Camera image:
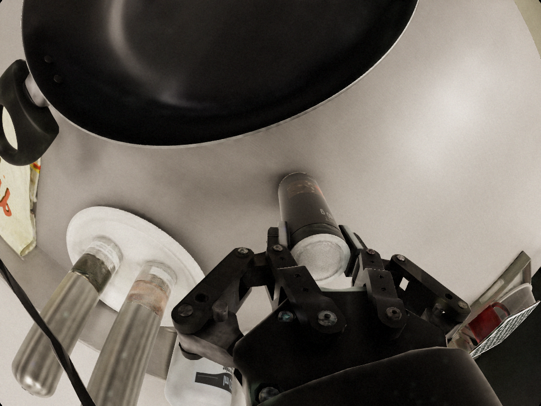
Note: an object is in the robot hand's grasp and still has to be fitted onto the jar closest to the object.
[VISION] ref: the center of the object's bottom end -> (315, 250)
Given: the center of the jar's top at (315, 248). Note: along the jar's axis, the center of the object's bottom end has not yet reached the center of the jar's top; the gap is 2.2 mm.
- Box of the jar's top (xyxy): [285, 222, 343, 269]
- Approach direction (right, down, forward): [-0.02, -0.47, 0.88]
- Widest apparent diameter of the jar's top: 60 px
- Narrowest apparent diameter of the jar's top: 45 px
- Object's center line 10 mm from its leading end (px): (318, 259)

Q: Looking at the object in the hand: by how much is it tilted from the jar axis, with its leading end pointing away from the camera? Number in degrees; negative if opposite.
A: 4
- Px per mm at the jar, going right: 1.5
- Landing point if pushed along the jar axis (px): (315, 248)
